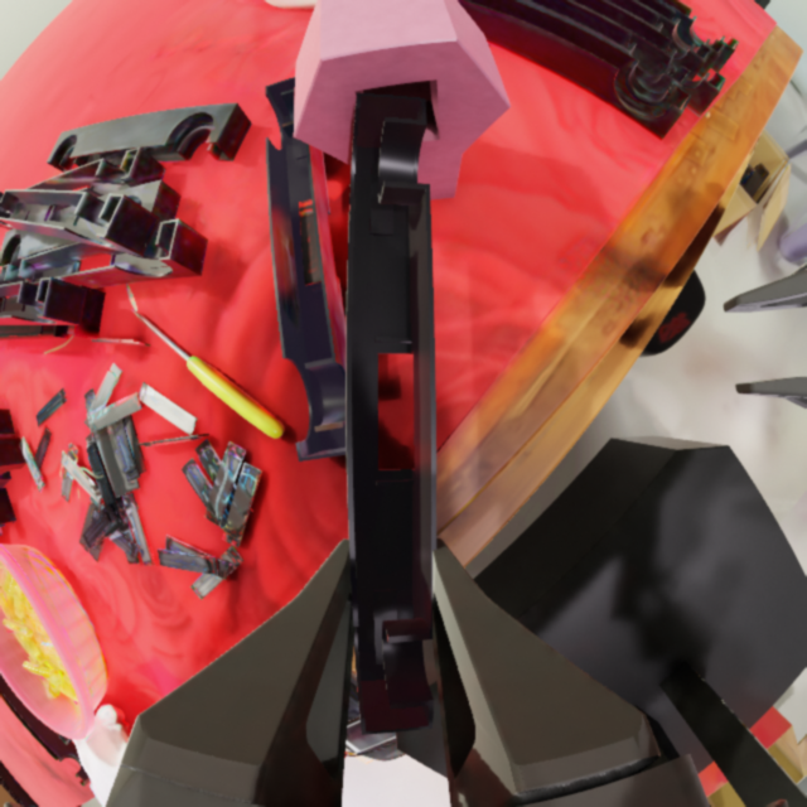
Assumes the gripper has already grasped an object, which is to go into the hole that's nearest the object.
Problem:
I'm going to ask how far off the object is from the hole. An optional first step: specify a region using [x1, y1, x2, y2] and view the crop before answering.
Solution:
[140, 0, 590, 450]
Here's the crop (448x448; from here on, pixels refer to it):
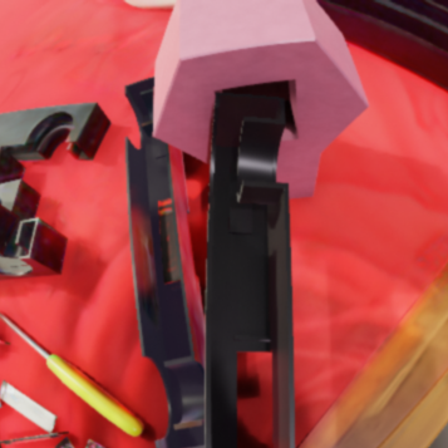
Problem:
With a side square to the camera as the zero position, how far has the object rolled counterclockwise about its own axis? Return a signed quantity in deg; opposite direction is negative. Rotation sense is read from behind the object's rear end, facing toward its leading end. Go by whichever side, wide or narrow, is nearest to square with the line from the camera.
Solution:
-6
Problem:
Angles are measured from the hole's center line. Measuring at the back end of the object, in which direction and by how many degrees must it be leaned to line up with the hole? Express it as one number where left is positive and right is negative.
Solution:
-6°
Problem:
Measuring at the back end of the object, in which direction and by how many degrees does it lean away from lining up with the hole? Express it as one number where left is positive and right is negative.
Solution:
+6°
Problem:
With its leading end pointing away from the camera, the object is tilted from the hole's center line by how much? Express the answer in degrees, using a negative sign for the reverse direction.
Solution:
1
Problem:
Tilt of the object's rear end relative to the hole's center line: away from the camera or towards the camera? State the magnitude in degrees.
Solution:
1° towards
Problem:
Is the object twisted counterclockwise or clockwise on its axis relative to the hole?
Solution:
Clockwise
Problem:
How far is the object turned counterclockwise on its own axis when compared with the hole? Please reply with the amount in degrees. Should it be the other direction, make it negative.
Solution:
-14
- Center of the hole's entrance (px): [260, 116]
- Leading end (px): [244, 122]
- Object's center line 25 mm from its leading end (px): [244, 179]
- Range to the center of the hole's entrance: 14.8 cm
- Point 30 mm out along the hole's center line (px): [270, 184]
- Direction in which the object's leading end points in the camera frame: [-0.01, -1.00, 0.03]
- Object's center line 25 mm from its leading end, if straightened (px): [252, 179]
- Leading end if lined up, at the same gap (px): [260, 121]
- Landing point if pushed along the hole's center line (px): [244, 117]
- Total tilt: 6°
